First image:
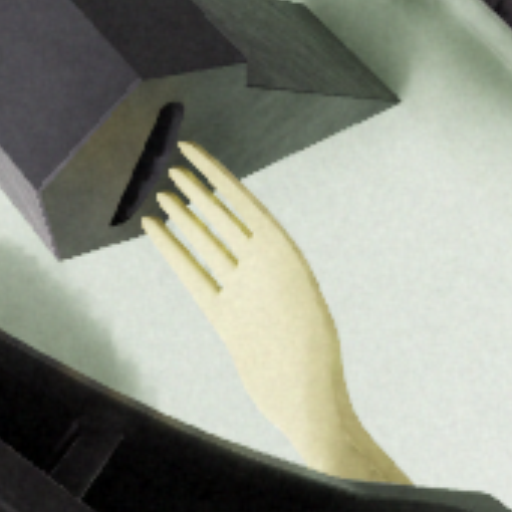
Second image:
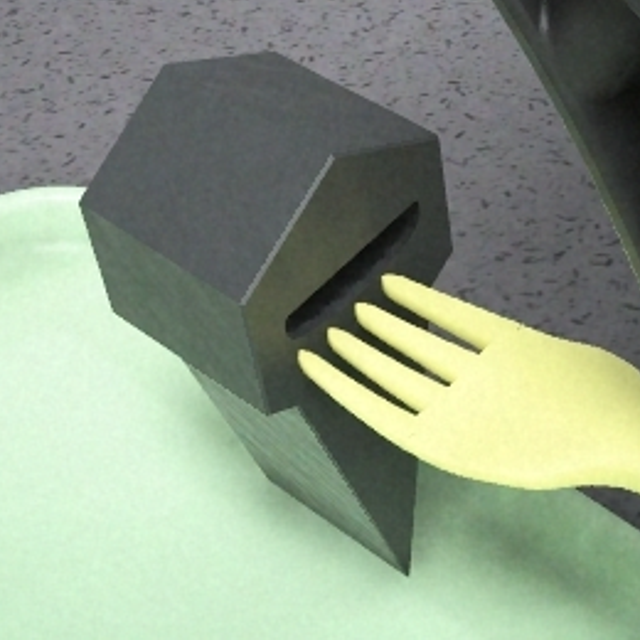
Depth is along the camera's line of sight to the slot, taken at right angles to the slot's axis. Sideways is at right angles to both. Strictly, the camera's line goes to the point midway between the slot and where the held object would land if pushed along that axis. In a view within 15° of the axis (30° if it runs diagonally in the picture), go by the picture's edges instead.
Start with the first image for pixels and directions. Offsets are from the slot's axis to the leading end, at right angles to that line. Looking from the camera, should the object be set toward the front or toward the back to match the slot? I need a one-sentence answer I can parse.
It should be set toward the front.
